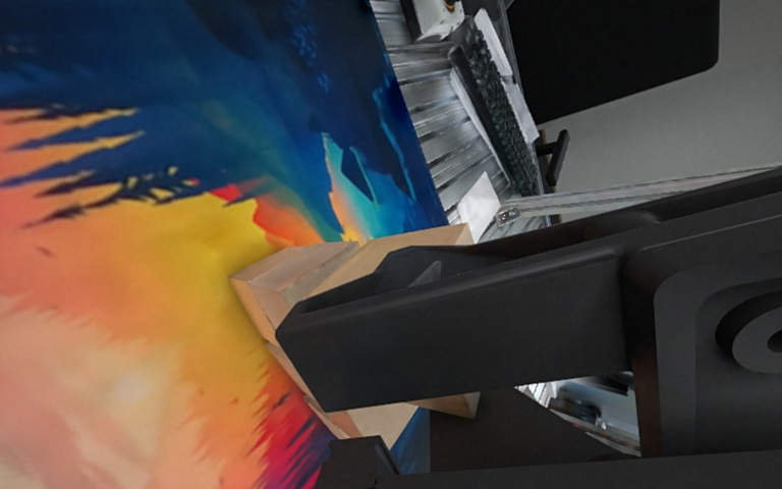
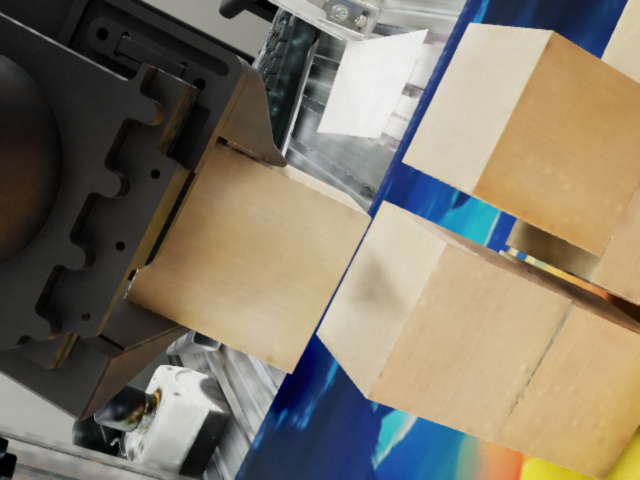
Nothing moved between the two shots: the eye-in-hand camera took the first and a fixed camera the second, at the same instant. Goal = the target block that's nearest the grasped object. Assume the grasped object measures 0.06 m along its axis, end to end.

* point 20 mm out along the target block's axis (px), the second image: [329, 274]
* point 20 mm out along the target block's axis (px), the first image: [364, 310]
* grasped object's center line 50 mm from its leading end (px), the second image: [194, 216]
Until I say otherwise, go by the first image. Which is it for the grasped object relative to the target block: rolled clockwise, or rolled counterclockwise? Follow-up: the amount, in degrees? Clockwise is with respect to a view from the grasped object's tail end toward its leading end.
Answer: counterclockwise, 0.8°
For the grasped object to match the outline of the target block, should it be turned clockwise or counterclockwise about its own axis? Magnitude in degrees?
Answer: clockwise, 0.8°
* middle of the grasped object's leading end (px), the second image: [322, 278]
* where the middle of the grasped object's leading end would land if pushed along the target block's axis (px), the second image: [373, 298]
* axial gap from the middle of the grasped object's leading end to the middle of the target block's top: 22.2 mm
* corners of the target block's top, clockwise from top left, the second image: [383, 198], [447, 242], [365, 400], [314, 334]
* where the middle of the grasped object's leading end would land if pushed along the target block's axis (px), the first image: [341, 304]
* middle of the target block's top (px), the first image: [344, 305]
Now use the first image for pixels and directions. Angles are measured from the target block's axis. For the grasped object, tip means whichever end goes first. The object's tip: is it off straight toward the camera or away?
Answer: Toward, by 10.1°.
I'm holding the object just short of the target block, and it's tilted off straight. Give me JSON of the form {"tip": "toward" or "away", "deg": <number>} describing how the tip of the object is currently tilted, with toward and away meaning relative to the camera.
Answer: {"tip": "toward", "deg": 10.1}
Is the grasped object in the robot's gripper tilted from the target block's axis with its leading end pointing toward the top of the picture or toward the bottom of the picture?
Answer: down
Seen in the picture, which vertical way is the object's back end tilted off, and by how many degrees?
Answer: Up, 9.9°
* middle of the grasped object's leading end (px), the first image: [363, 309]
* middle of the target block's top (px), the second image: [374, 292]
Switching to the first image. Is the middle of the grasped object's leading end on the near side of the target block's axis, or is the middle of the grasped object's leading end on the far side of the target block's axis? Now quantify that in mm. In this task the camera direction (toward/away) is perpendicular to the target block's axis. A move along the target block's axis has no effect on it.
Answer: near side, 2.4 mm
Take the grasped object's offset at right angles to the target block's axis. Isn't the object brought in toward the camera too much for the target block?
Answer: Yes
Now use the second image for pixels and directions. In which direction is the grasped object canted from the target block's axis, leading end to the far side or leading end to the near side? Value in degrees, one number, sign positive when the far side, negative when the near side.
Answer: -13.7
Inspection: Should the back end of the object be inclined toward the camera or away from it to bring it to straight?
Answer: The back end should be inclined 13.7° toward the camera.
